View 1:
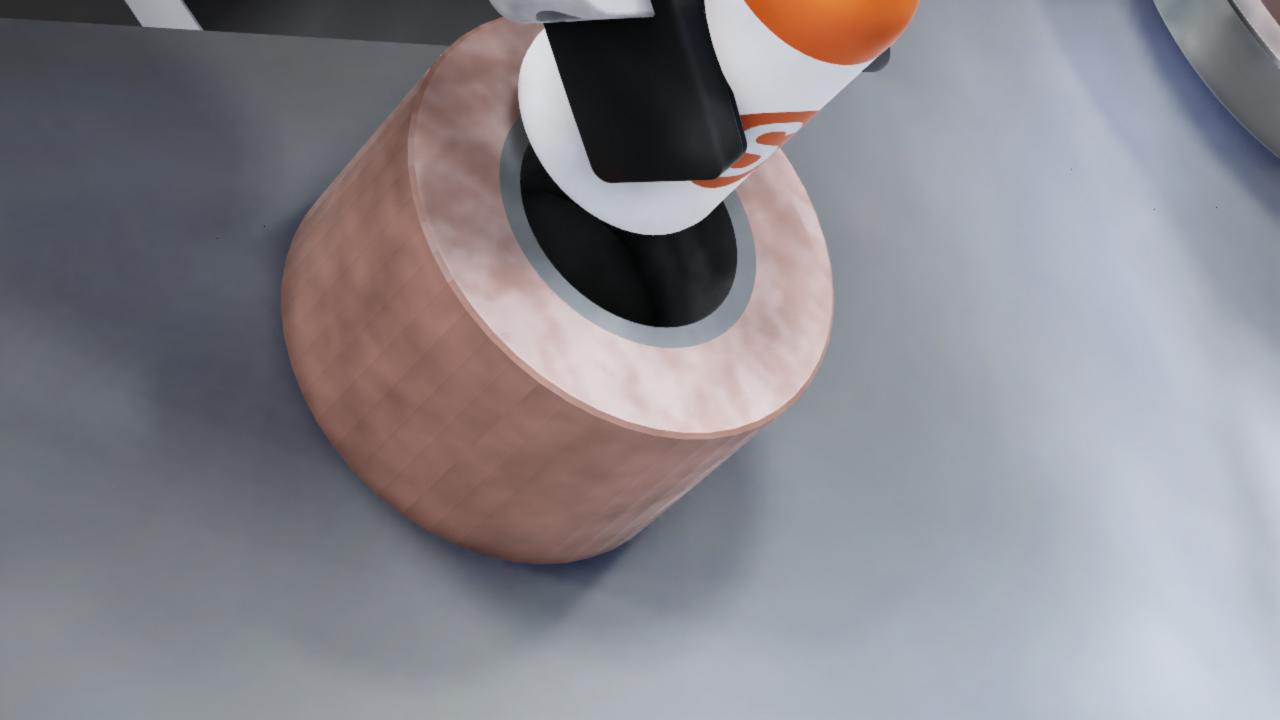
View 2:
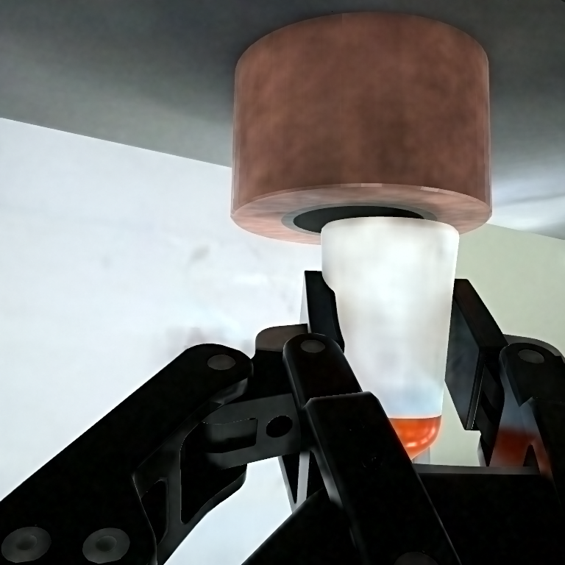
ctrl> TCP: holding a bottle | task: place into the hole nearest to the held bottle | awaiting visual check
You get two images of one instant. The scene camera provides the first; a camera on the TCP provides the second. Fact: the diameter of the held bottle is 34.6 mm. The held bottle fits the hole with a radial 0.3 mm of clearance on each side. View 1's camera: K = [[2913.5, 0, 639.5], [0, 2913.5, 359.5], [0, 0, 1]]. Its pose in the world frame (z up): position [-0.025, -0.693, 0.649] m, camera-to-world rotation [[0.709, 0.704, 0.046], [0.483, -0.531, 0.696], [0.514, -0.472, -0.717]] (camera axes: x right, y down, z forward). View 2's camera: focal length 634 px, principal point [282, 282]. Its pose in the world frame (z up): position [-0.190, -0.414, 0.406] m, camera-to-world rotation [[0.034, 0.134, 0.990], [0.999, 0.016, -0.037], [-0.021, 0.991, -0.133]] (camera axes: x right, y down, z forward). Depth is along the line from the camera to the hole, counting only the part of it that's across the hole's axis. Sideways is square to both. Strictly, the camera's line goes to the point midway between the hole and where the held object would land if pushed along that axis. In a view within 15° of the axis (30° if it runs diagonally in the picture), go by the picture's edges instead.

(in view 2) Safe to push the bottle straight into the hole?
No. Swing the bottle's rear end 2° to the right and 4° nearer to the camera, pivoting on its leading end. Move the bottle 8.1 mm to the left and 9.1 mm further from the camera. Then guide it straight in.
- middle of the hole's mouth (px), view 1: [630, 216]
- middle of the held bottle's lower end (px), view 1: [617, 129]
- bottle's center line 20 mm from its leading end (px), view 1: [697, 61]
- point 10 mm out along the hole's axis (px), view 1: [668, 179]
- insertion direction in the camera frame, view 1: [-0.51, 0.47, 0.72]
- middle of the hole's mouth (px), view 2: [358, 222]
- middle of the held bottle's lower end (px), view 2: [389, 226]
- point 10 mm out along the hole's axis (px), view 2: [357, 258]
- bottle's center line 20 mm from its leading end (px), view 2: [385, 305]
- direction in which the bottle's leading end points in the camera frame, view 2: [0.05, -1.00, 0.06]
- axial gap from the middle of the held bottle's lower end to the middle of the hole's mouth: 3.4 mm
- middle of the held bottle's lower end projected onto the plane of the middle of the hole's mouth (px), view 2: [389, 213]
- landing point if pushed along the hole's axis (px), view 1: [605, 142]

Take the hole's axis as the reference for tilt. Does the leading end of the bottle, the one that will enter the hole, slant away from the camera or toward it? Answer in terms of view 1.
away

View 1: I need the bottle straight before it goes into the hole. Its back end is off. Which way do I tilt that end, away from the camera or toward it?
Away from the camera.
